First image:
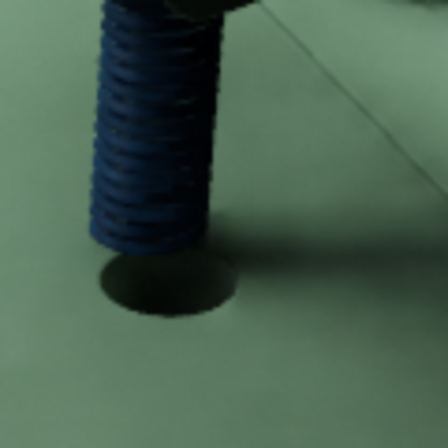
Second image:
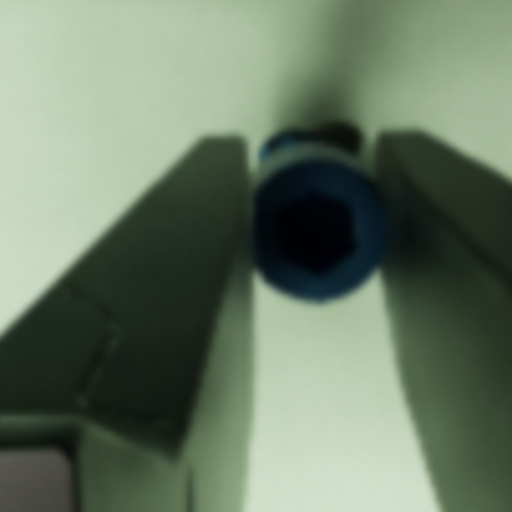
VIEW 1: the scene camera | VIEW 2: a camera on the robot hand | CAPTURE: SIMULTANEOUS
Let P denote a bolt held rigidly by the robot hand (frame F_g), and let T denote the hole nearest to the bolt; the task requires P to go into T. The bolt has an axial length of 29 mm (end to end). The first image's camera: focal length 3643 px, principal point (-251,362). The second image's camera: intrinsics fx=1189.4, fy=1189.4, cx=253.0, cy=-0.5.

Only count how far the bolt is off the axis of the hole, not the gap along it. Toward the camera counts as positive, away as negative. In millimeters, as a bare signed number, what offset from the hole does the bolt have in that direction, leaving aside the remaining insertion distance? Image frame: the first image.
-4.9

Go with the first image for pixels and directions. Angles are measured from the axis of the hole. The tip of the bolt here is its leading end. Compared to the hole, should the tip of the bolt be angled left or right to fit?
Right.

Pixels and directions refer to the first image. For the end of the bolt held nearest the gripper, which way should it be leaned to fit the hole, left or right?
left

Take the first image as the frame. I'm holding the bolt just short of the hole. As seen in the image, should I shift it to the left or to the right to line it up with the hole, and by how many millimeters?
To the right, 1.5 mm

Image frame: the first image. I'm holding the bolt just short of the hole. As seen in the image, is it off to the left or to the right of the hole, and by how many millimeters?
To the left, 1.5 mm

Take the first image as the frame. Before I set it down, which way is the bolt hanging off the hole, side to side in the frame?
Left
